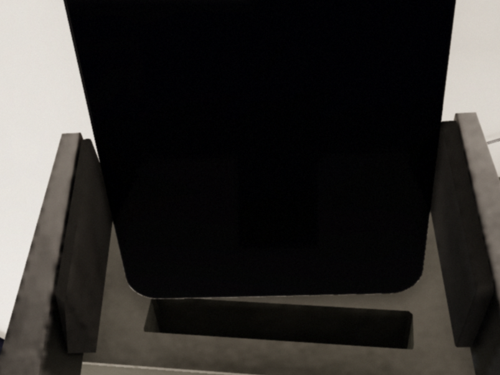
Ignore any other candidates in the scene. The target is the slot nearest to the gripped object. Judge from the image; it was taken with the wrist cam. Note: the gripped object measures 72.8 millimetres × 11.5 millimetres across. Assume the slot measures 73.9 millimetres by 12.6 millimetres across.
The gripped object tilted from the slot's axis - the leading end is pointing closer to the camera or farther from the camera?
Closer

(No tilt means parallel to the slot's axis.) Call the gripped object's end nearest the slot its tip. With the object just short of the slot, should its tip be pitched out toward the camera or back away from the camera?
Back away from the camera

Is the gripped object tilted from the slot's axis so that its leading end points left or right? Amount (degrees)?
Left, 1 deg

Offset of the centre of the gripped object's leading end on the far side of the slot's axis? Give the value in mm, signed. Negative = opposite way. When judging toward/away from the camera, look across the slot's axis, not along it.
-2.0

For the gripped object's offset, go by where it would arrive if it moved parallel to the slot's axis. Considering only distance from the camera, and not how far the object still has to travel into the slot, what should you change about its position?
Move it farther from the camera

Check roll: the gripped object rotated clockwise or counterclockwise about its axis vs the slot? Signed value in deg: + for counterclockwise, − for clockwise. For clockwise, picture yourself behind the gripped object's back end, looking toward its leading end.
+6

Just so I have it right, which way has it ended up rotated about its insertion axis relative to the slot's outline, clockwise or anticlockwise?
Anticlockwise
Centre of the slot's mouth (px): [276, 321]
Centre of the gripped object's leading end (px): [272, 281]
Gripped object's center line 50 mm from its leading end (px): [263, 111]
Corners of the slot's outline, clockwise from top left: [152, 296], [412, 311], [413, 349], [142, 331]
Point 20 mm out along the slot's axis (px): [273, 275]
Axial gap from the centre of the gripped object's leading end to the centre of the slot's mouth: 20.0 mm
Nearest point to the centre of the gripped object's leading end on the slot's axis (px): [273, 275]
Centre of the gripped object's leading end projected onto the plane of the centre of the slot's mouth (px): [275, 327]
